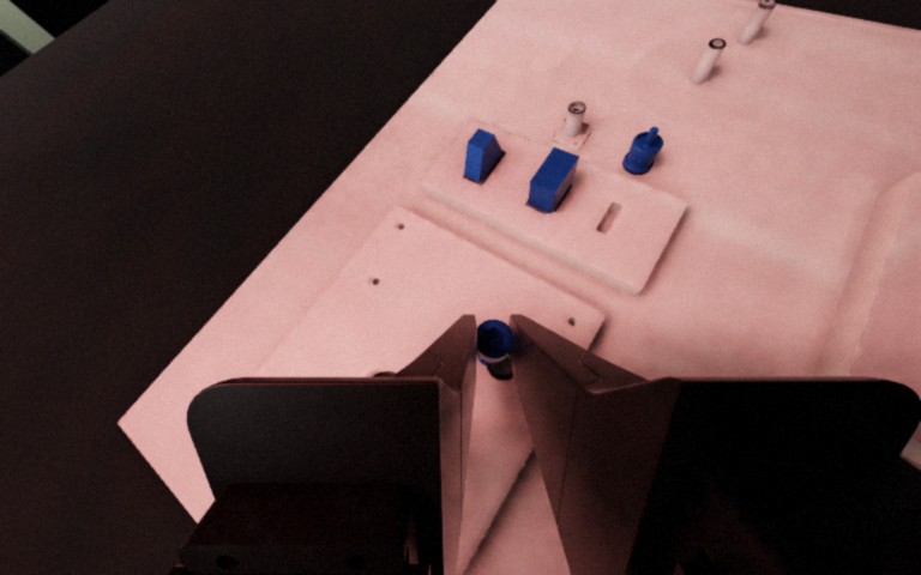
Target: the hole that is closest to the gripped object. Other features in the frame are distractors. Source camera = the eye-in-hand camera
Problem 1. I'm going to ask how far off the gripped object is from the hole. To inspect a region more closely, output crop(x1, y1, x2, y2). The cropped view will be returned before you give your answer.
crop(420, 290, 540, 410)
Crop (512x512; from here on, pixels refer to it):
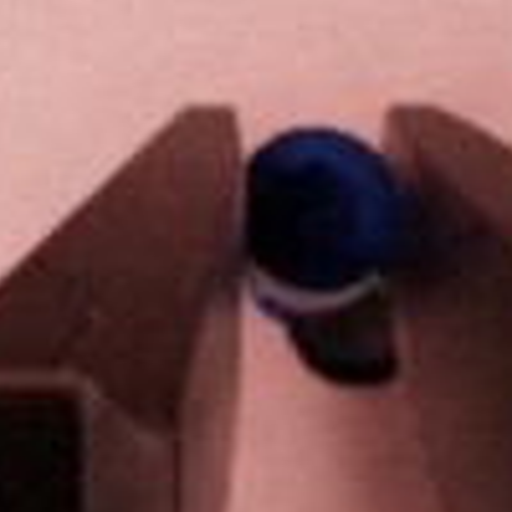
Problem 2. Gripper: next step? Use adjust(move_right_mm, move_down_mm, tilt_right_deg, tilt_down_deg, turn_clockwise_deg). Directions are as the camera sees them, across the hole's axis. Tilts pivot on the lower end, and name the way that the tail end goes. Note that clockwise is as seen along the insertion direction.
adjust(5.8, 3.0, -8, 1, 0)
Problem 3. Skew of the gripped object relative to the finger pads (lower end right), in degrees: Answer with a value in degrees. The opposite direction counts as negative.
0
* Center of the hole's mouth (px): (353, 314)
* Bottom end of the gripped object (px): (288, 279)
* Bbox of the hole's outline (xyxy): [306, 266, 401, 363]
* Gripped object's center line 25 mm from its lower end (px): (314, 215)
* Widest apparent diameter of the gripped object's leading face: 90 px
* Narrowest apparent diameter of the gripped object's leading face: 86 px
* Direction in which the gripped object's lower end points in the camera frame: [0.00, 0.38, 0.92]
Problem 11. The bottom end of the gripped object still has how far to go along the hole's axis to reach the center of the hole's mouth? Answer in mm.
Unclear when looking along the axis: roughly 0 to 12 mm. A look from the side would help.
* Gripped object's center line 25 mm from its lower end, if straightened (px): (268, 220)
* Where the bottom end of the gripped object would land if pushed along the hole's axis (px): (290, 283)
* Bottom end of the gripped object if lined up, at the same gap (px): (353, 310)
